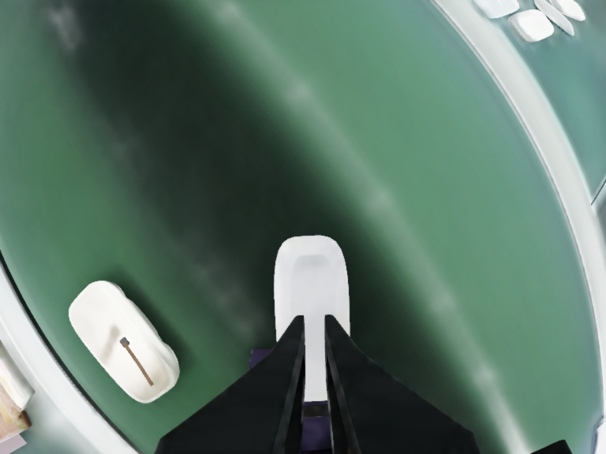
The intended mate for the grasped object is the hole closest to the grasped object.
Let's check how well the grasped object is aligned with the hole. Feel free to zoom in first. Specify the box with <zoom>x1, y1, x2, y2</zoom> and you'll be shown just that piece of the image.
<zoom>180, 134, 500, 454</zoom>
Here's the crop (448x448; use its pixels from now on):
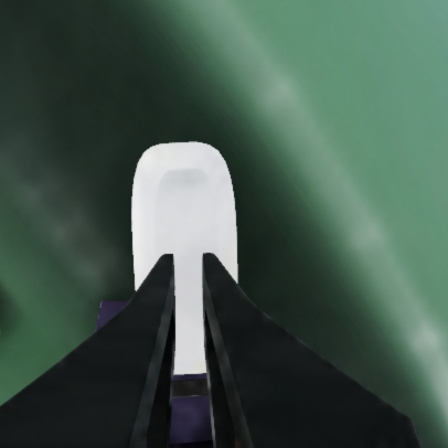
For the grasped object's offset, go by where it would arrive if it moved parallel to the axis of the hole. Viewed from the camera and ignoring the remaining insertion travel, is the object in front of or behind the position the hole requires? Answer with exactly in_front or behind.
behind
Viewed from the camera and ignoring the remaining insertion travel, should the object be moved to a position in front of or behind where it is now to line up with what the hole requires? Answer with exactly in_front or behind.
in_front
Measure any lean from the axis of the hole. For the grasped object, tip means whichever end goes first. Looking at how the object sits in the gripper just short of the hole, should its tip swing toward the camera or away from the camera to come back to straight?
Its tip should swing 4° away from the camera.
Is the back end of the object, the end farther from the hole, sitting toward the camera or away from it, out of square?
Away from it
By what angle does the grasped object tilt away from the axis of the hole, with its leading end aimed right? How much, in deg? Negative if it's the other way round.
1
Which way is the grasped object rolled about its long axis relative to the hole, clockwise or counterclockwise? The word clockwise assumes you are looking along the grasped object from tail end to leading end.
clockwise
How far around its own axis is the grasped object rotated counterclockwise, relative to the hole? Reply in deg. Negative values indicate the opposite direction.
-5
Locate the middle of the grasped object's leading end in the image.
[188, 372]
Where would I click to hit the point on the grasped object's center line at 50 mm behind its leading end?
[184, 212]
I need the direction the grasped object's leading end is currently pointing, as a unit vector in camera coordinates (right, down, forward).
[0.03, 1.00, -0.05]
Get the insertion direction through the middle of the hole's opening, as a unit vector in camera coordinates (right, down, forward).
[0.03, 1.00, 0.03]
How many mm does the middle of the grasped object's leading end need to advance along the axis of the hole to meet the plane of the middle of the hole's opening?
3.9 mm
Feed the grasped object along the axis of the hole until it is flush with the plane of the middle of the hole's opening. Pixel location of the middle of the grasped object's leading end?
[188, 382]
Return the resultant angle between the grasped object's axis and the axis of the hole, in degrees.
5°
